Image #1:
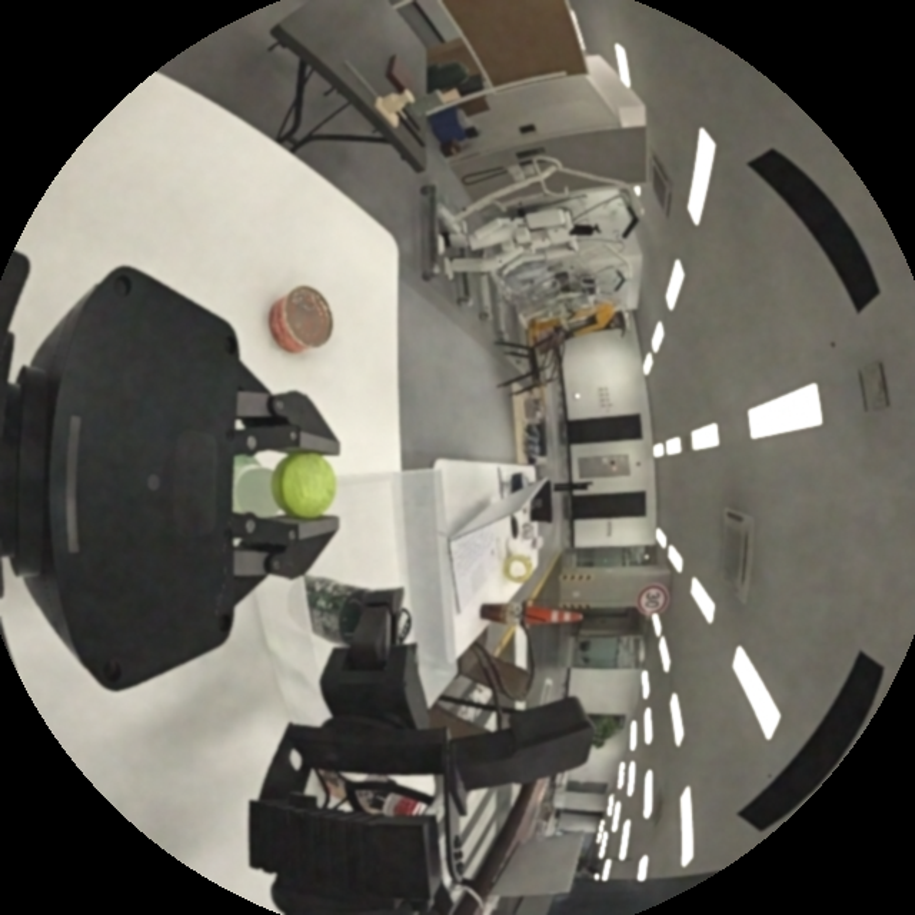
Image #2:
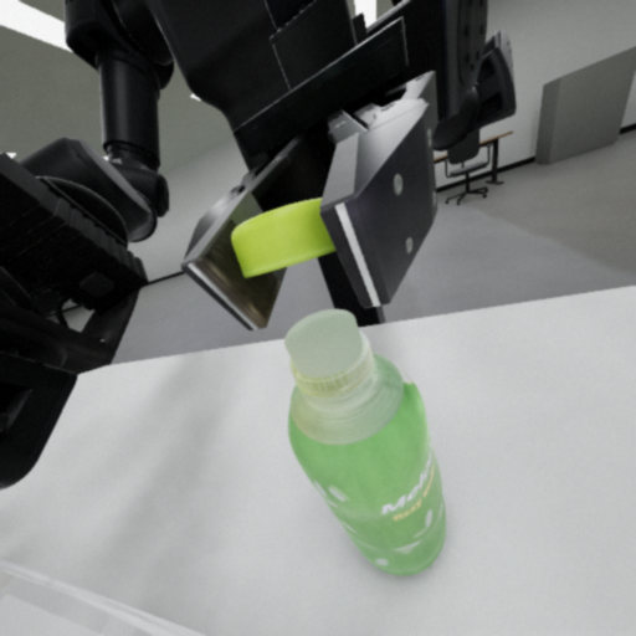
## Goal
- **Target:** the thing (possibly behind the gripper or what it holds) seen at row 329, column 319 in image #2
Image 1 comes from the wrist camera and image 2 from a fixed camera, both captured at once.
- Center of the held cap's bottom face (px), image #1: (299, 485)
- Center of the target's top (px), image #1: (265, 492)
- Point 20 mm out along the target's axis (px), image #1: (287, 492)
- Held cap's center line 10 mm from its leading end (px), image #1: (309, 485)
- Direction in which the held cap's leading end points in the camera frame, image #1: [-0.80, 0.06, 0.60]
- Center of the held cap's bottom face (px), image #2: (299, 260)
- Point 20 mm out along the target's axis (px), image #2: (298, 277)
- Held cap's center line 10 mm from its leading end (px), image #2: (287, 223)
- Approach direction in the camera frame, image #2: [0.32, 0.82, 0.48]
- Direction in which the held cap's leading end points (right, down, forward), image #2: [0.28, 0.92, 0.29]
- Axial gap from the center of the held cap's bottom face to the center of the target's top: 25.6 mm
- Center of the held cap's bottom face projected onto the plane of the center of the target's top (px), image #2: (327, 333)
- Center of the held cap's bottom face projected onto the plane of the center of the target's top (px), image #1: (270, 485)
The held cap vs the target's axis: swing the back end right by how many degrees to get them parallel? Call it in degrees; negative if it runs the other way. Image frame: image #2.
-4
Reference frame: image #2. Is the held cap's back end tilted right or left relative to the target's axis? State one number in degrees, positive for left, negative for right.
-4
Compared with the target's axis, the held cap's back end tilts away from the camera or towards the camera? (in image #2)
Away
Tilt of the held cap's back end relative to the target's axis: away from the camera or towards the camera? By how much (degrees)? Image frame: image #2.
Away, 12°
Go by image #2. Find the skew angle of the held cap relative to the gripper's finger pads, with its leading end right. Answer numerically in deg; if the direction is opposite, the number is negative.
-1
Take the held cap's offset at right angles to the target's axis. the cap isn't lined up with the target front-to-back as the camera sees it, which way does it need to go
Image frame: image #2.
back, away from the camera
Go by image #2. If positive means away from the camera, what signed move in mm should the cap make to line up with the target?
+4.4 mm
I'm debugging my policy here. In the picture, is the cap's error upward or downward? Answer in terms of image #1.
Upward
